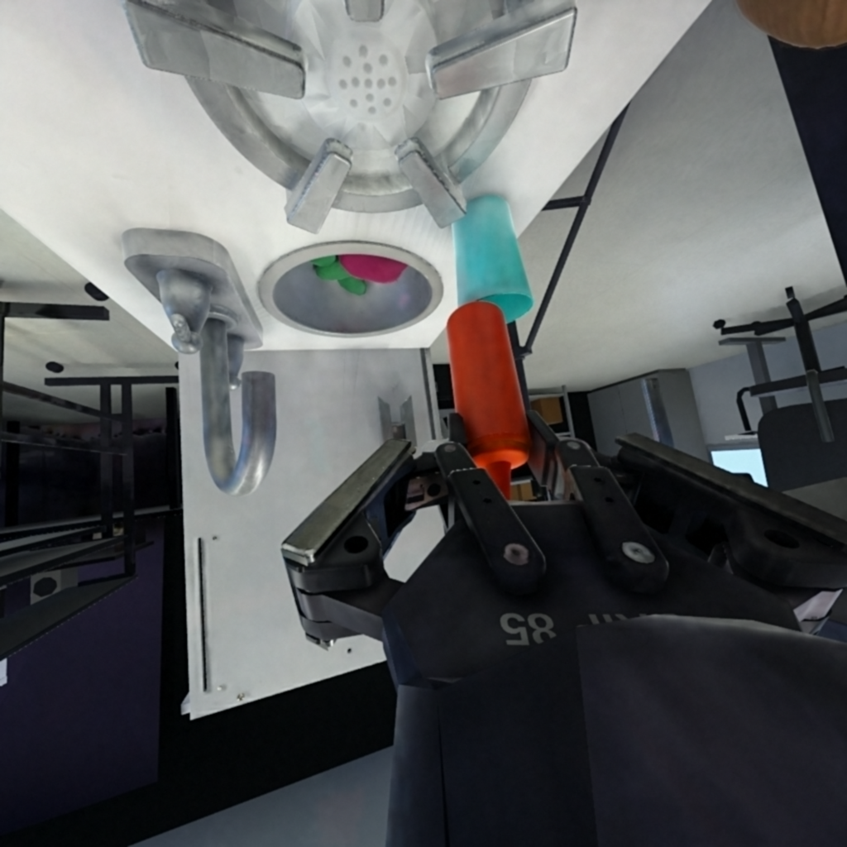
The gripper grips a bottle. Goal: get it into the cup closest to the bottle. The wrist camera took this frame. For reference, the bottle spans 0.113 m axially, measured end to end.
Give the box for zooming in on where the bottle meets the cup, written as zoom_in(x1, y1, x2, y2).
zoom_in(300, 240, 600, 540)
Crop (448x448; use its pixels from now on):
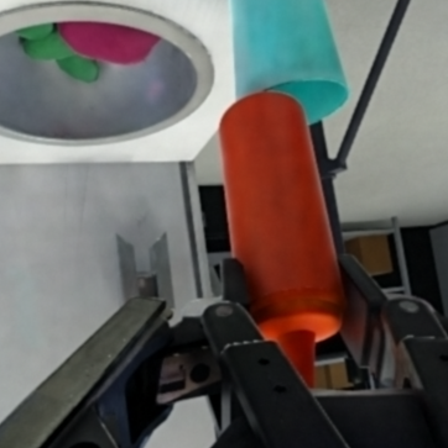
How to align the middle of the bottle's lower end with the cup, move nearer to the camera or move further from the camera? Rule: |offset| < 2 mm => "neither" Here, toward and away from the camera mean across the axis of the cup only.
further
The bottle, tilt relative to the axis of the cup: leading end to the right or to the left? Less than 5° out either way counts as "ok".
ok
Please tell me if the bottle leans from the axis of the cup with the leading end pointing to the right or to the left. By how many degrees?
left, 1°
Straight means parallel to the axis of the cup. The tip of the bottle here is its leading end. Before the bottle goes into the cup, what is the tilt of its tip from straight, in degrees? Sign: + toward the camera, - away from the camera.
-23°
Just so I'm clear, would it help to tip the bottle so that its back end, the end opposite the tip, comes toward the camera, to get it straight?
No
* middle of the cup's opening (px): [291, 108]
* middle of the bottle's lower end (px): [261, 124]
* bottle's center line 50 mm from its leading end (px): [277, 224]
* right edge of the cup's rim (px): [347, 95]
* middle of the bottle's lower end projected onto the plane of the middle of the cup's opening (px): [258, 102]
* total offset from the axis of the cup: 18.7 mm
